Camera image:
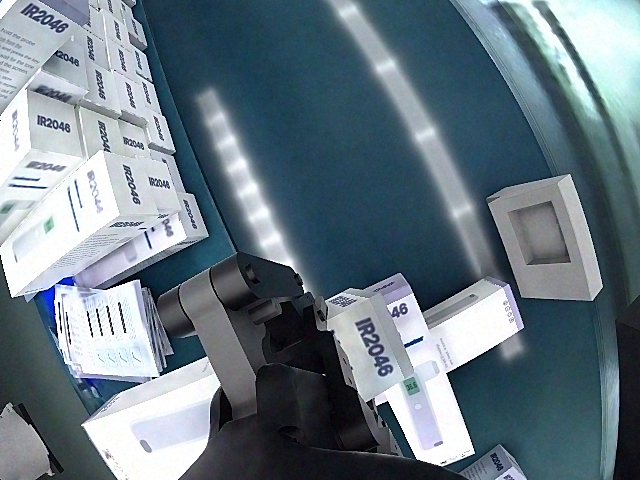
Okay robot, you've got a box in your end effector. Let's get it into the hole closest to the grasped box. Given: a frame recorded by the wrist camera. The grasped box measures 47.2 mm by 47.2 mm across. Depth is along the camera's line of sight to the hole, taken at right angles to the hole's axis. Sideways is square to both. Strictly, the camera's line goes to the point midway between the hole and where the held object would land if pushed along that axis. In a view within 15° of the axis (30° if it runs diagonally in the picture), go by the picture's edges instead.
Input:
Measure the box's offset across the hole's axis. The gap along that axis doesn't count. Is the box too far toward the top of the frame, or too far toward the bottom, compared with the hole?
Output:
Too far toward the top
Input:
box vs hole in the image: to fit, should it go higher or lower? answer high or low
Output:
low
